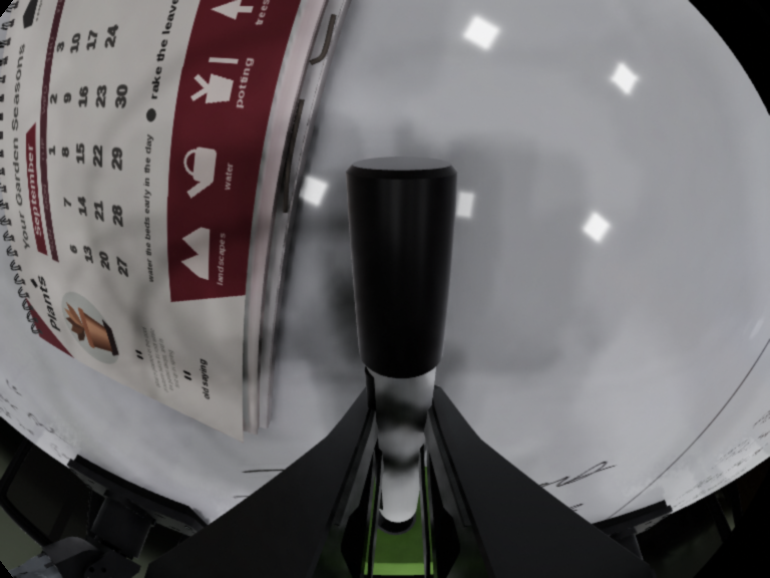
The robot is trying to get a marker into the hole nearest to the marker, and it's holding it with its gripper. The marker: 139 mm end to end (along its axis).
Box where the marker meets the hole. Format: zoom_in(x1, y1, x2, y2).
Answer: zoom_in(360, 438, 500, 578)
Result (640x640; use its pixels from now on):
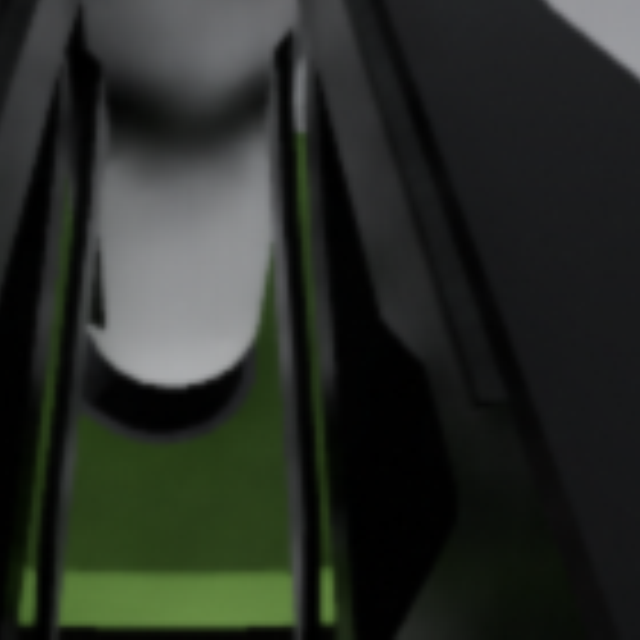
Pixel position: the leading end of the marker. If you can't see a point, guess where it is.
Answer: (173, 315)
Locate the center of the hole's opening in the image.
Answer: (158, 361)
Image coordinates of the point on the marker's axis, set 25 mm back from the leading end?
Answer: (176, 215)
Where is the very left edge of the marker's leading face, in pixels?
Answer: (87, 315)
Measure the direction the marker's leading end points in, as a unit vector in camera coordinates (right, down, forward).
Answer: [0.02, 0.86, 0.50]
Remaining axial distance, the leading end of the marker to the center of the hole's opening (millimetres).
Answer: 14.0 mm
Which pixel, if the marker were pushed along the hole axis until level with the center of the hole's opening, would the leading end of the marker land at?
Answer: (172, 360)
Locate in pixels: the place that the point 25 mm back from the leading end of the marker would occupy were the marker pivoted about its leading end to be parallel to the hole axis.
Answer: (174, 214)
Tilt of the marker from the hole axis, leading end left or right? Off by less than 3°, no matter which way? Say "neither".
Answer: neither
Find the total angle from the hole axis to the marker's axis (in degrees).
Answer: 0.4
